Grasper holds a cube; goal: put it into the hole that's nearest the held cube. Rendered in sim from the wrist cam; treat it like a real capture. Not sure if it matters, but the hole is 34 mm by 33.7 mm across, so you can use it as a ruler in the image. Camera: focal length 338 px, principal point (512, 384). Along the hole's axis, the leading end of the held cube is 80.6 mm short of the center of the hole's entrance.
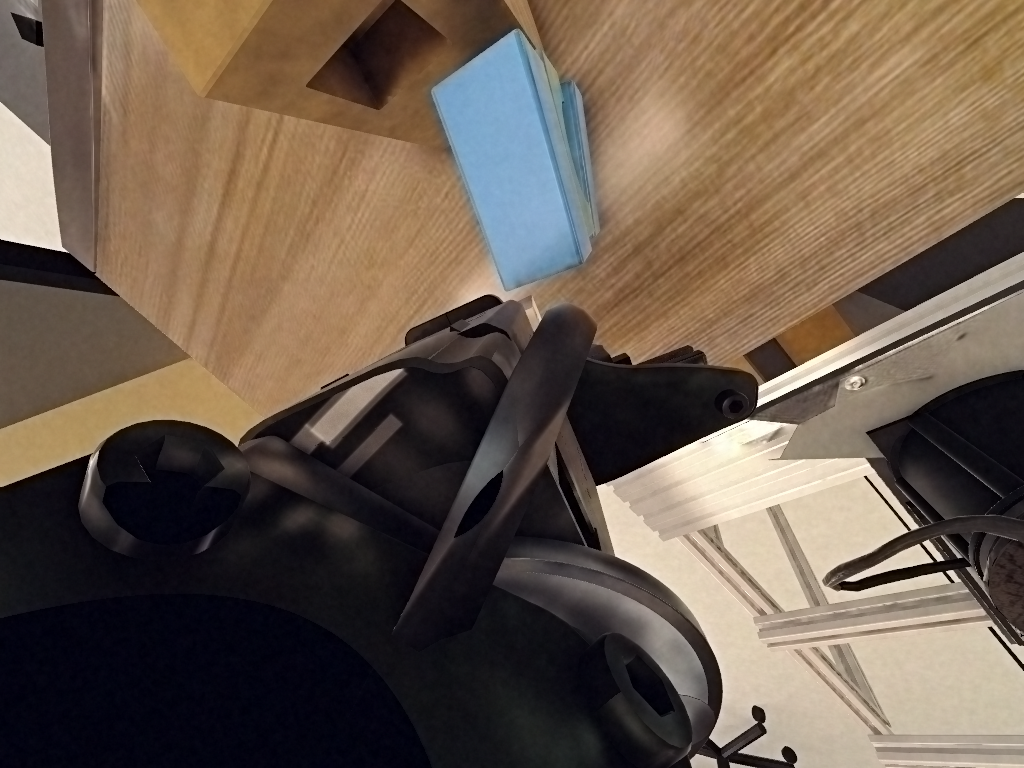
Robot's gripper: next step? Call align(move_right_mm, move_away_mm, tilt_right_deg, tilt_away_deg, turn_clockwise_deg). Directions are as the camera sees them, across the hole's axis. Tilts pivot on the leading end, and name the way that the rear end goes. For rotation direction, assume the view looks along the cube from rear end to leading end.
align(2.8, 2.1, 0, 0, -17)

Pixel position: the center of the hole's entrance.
(383, 63)

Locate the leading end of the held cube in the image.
(495, 317)

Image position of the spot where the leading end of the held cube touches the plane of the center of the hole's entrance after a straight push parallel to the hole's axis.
(373, 64)
